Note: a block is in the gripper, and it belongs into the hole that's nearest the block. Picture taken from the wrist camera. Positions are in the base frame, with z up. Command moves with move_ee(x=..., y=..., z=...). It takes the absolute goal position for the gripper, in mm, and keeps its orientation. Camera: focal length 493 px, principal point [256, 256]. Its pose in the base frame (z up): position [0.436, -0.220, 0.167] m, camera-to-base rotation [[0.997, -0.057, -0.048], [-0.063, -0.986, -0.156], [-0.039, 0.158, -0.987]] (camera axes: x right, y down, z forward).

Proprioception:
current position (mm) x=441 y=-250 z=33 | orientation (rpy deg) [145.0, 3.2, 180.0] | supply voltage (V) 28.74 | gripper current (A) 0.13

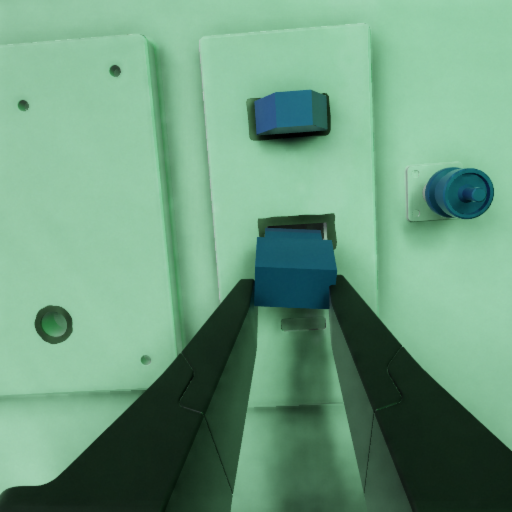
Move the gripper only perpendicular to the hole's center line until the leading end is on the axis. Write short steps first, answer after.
Now at x=441 y=-250 z=33
Move by x=2 y=0 z=0
x: 441 + 2 = 443
y: -250 + 0 = -250
z: 33 + 0 = 33
Answer: move_ee(x=443, y=-250, z=33)
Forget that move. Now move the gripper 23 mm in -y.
move_ee(x=441, y=-273, z=33)
